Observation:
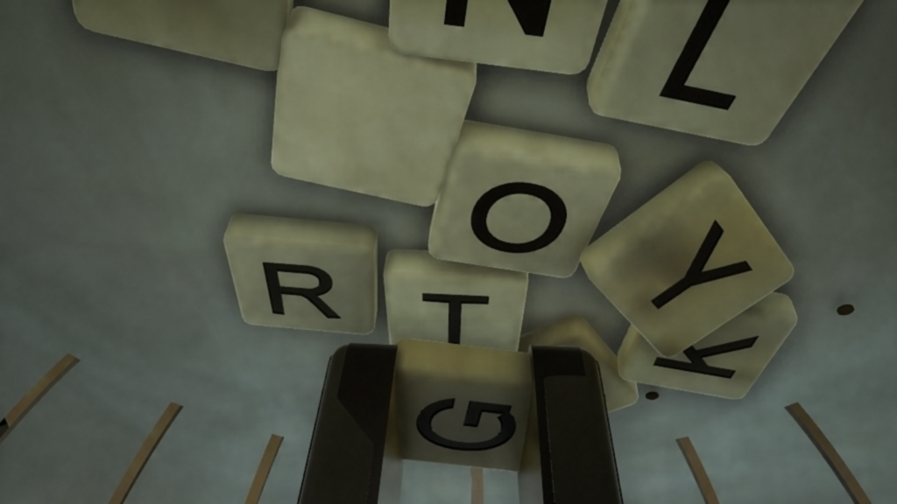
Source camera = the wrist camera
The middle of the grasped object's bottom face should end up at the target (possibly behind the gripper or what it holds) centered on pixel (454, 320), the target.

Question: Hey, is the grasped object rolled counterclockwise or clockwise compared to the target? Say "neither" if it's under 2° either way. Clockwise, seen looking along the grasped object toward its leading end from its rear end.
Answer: clockwise
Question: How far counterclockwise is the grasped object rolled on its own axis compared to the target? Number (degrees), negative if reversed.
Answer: -7
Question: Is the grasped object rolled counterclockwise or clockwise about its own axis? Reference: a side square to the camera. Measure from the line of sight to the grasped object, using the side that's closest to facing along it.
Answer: clockwise
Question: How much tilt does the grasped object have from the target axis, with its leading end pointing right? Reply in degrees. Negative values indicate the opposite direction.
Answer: 0
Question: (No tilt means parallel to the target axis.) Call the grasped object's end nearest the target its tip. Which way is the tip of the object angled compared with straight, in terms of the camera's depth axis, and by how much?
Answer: Away from the camera, 5°
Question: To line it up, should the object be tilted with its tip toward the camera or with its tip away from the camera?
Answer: Tilt it 5° with its tip toward the camera.
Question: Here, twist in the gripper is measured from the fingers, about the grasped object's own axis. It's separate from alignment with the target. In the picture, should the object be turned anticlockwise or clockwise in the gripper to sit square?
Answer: anticlockwise
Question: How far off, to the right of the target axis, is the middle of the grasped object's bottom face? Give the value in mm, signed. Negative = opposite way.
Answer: +2
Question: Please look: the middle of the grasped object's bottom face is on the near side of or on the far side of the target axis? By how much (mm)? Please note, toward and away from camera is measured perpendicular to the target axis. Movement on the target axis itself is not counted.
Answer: near side, 2 mm
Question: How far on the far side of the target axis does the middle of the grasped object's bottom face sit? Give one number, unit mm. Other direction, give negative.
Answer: -2
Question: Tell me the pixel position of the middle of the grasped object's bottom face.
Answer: x=465, y=393
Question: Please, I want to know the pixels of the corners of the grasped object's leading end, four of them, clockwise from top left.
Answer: x=394, y=333, x=560, y=354, x=524, y=443, x=382, y=427
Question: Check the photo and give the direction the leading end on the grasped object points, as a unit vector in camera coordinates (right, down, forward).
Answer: [0.04, -0.67, 0.74]
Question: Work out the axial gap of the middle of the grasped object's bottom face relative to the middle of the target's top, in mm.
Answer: 13 mm
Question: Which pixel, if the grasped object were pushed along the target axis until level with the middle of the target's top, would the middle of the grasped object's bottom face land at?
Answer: x=468, y=311
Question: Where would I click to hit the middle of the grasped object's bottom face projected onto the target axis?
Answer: x=449, y=402
